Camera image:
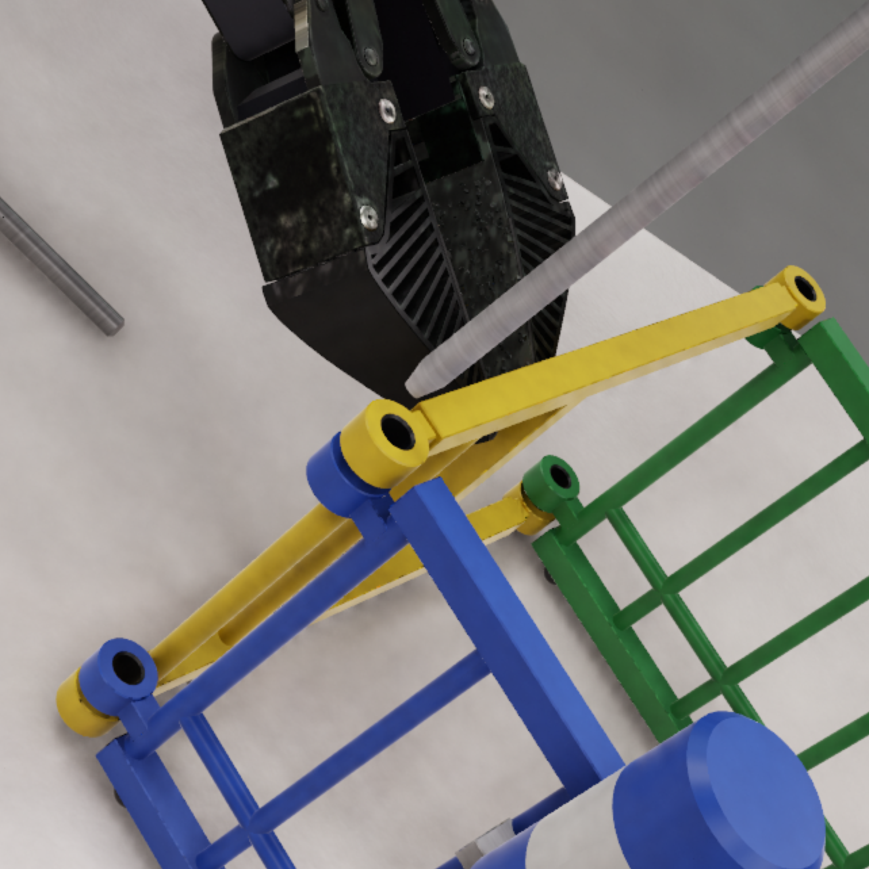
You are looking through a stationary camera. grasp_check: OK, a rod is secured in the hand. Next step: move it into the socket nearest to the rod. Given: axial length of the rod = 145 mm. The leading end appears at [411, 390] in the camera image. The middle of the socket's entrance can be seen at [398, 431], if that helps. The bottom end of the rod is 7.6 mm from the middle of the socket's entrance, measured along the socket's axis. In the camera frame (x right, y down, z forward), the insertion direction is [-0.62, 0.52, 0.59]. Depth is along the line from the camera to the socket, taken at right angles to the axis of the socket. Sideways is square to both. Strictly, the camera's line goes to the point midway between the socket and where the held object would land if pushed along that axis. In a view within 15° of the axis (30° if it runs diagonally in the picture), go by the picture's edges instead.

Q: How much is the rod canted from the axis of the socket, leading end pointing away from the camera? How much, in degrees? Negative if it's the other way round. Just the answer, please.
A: -16
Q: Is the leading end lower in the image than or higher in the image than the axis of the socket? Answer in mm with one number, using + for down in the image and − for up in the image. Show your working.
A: Leading end at [411, 390], socket at [398, 431]
Gap along the axis ≈ 7.6 mm
Pushed straight in, it lands at [385, 413]
Its miss has a component of 21.8 px up in the image
Scale that way ≈ 5.73 px/mm
Offset = 21.8 / 5.73 = 3.8 mm
So: -3.8
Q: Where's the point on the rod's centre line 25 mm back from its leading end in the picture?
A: [521, 302]
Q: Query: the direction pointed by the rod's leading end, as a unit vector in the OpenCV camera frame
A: [-0.74, 0.58, 0.35]
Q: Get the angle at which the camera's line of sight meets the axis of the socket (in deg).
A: 53
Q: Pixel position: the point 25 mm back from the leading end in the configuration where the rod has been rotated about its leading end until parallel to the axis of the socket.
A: [503, 308]
